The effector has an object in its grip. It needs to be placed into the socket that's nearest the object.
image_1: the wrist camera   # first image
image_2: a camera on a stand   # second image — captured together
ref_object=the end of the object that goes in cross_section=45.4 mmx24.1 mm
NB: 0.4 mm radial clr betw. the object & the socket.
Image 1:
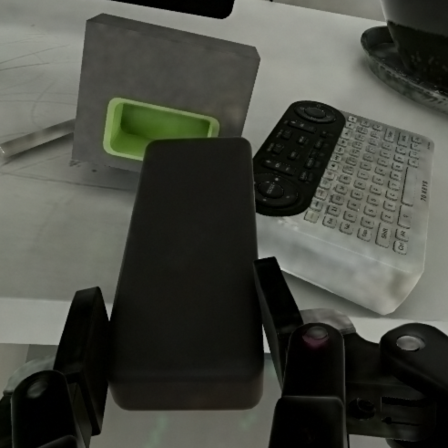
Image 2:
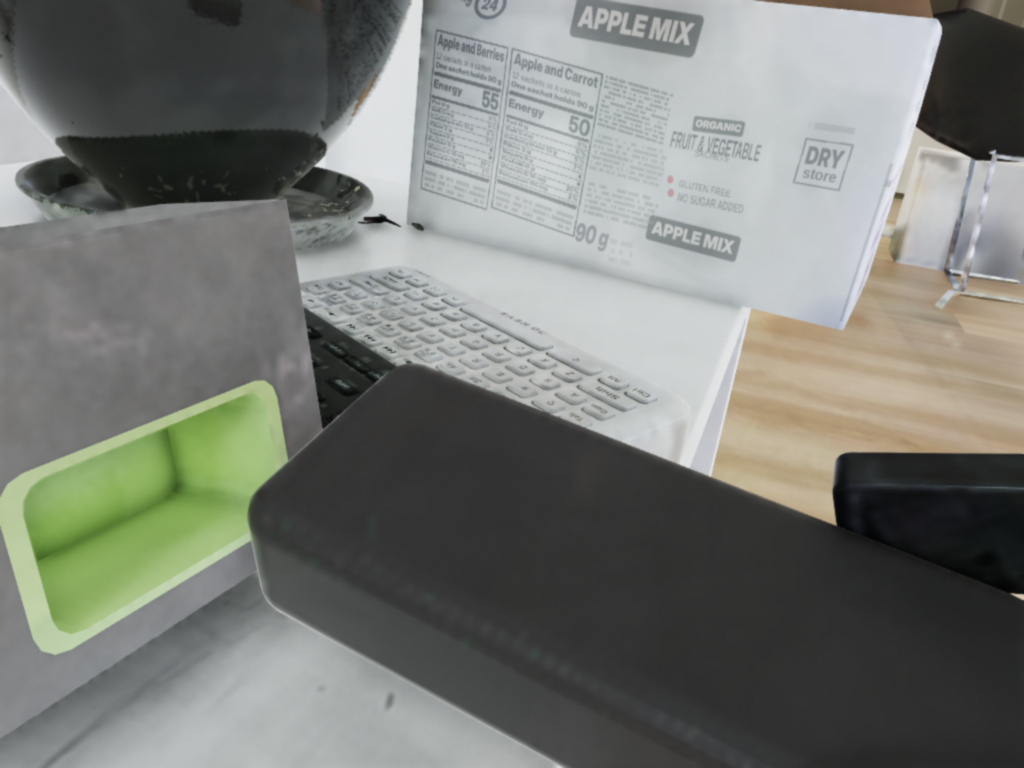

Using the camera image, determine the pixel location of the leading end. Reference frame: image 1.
(200, 156)

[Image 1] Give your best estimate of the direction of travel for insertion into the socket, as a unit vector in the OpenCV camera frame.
[0.01, -0.41, 0.91]

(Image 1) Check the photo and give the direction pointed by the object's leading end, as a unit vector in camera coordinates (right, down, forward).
[0.03, -0.66, 0.75]

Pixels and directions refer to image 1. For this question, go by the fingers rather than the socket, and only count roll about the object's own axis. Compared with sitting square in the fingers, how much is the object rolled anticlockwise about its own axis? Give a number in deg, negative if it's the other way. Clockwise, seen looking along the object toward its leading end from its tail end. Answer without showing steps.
-3

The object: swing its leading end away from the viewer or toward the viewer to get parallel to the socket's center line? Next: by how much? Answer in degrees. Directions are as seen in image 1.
away, 17 degrees

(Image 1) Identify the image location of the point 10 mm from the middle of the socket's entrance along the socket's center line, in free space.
(158, 143)

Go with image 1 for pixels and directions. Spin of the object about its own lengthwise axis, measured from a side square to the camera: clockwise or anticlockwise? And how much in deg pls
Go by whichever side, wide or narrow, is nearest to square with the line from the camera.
anticlockwise, 7 degrees

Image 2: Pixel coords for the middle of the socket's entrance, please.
(171, 501)

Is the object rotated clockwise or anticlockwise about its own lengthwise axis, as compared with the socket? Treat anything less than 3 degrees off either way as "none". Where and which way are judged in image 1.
anticlockwise

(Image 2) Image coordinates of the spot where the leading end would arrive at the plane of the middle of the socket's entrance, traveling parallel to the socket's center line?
(258, 455)

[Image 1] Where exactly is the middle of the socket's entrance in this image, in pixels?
(160, 136)

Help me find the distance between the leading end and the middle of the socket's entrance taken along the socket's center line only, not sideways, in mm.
17.1 mm

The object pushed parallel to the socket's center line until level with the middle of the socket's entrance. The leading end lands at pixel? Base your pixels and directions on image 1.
(201, 143)

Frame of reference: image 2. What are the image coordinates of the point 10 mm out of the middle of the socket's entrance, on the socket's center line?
(214, 511)

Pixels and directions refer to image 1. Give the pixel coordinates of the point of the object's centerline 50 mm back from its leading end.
(194, 239)

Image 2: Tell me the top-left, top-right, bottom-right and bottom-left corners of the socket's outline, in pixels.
(15, 488), (262, 387), (284, 511), (59, 645)

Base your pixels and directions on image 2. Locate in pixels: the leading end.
(330, 467)
